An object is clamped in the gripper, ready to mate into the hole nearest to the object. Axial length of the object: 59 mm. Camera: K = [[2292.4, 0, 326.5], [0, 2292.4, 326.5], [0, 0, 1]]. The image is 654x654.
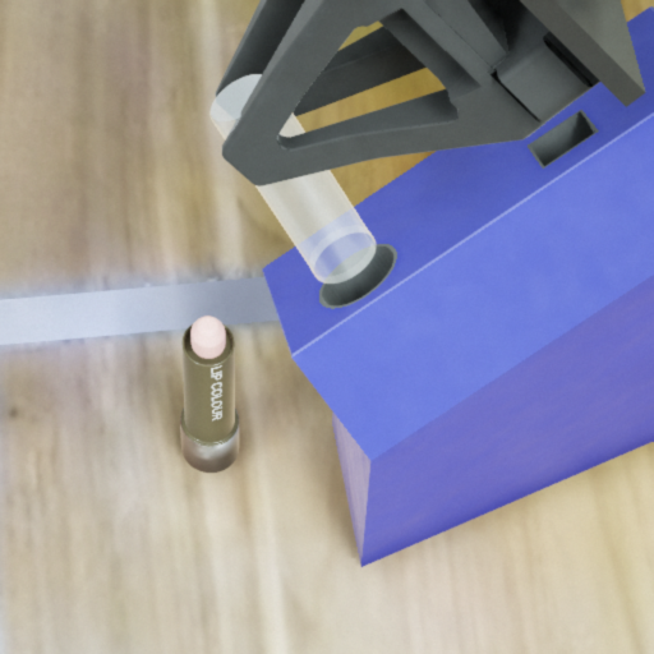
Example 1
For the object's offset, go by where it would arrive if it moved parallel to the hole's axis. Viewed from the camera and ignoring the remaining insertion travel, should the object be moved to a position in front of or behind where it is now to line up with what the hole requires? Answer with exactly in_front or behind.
behind
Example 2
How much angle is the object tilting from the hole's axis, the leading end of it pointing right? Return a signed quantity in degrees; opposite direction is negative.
-3
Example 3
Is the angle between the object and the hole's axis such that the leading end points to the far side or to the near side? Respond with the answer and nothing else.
far side
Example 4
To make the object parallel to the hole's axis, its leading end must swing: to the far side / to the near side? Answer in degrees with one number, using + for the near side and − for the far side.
8
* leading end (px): (345, 257)
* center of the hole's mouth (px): (357, 275)
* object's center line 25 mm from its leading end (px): (301, 191)
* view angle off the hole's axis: 65 deg
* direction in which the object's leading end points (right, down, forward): [0.46, 0.69, 0.56]
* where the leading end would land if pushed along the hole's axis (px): (363, 282)
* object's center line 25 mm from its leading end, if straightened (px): (294, 189)
